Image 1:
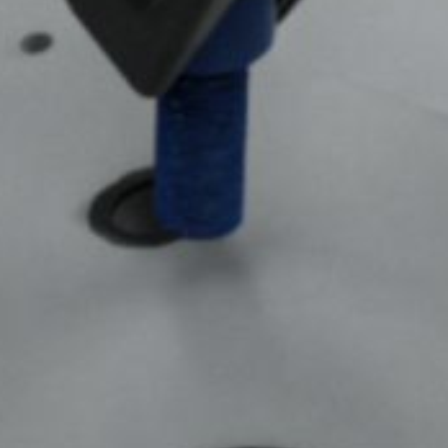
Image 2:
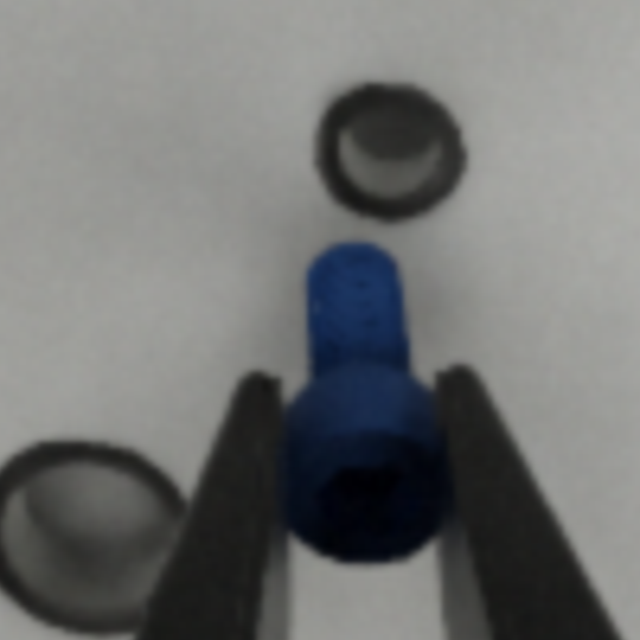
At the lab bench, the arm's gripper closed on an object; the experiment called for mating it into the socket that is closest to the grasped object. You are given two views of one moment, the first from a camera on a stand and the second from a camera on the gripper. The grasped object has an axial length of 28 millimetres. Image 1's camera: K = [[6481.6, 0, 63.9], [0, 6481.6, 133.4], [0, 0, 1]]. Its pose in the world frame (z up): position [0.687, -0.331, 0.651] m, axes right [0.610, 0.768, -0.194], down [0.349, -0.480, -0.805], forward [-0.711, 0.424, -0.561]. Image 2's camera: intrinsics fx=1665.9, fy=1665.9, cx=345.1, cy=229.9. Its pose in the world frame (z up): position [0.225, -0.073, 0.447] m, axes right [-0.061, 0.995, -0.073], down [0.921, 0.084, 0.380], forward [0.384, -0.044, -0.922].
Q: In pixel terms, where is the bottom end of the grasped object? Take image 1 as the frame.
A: [198, 213]

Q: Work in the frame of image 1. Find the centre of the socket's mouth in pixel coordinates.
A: [157, 205]

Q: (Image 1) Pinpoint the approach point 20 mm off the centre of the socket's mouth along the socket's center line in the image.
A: [116, 27]

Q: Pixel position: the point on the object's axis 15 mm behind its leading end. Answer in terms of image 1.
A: [196, 81]

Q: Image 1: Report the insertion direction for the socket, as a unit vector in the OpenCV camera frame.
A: [0.19, 0.80, 0.56]

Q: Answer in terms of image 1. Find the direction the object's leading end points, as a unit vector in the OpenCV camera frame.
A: [0.03, 0.79, 0.62]

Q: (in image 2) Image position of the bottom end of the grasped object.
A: [353, 278]

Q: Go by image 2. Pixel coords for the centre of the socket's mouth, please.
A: [388, 153]

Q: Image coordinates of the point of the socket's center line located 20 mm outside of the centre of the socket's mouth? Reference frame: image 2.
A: [375, 243]

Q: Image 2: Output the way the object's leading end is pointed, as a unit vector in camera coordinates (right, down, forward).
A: [-0.01, -0.52, 0.85]

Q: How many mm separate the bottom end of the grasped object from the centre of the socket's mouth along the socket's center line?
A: 4.7 mm

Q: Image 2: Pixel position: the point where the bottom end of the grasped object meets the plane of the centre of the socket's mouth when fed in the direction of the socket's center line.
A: [357, 256]

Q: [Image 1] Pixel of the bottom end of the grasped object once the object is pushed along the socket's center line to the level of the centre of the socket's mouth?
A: [208, 255]

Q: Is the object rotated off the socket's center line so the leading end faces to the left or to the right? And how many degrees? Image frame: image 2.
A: left, 6.1 degrees

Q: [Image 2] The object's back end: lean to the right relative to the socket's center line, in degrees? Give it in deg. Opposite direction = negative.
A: 6.1

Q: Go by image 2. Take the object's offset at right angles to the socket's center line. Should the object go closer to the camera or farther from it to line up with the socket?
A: Closer

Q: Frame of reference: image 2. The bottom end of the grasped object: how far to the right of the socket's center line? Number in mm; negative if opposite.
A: -1.3

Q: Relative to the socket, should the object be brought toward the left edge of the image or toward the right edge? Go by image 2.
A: It should be brought toward the right edge.

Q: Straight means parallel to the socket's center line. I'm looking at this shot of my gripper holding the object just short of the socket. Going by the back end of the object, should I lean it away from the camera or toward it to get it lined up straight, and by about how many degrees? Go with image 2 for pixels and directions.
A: Toward the camera, 8.2°

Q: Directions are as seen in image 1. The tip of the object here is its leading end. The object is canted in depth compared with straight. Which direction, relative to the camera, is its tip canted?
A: Away from the camera

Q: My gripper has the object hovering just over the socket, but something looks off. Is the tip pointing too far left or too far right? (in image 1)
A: Too far left.

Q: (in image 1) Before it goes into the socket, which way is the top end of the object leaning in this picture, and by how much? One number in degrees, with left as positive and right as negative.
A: -9.2°
